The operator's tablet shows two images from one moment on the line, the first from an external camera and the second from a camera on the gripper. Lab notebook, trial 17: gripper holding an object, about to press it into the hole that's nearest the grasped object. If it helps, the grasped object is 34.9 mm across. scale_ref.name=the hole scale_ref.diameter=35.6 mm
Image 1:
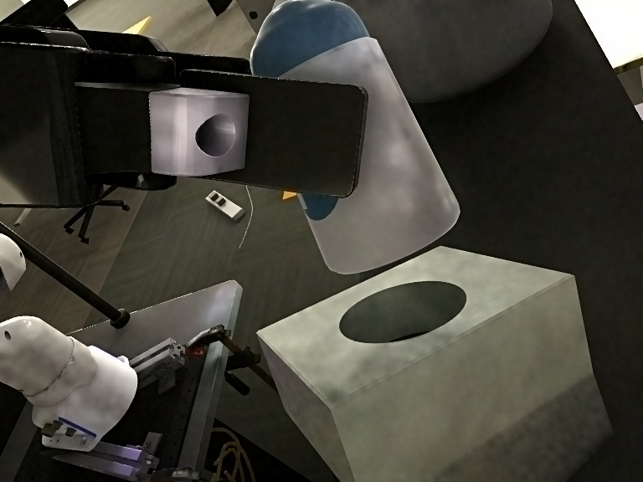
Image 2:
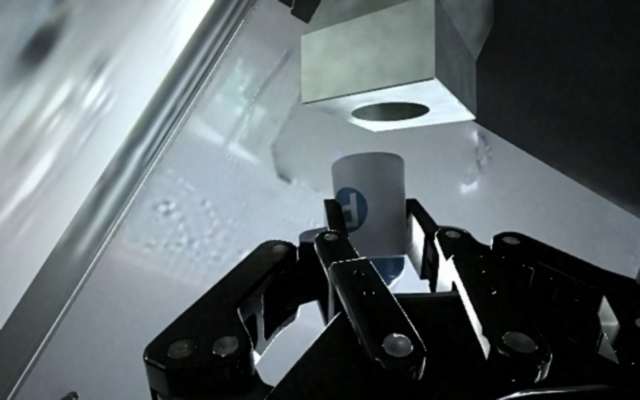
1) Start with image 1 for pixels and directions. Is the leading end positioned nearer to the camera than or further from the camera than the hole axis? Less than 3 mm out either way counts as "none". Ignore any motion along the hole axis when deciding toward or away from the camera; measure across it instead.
nearer

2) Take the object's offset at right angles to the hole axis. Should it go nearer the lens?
No

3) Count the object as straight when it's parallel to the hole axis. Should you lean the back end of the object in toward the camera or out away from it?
toward

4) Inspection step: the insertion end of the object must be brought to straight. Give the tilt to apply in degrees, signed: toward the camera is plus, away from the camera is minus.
-3°
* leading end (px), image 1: (395, 243)
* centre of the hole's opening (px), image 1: (401, 309)
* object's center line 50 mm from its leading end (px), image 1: (306, 49)
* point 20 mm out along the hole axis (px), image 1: (381, 242)
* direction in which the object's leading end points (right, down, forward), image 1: [0.43, 0.89, 0.18]
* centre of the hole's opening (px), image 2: (389, 112)
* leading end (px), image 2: (367, 161)
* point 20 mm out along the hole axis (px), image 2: (389, 155)
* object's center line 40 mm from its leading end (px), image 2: (372, 245)
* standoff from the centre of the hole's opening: 21.9 mm
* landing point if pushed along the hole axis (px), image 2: (366, 115)
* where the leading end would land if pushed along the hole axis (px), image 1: (417, 322)

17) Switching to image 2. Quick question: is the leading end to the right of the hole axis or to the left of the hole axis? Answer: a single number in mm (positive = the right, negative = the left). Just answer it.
-10.7

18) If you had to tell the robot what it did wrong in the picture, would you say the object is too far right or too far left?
I'd say it's too far left.
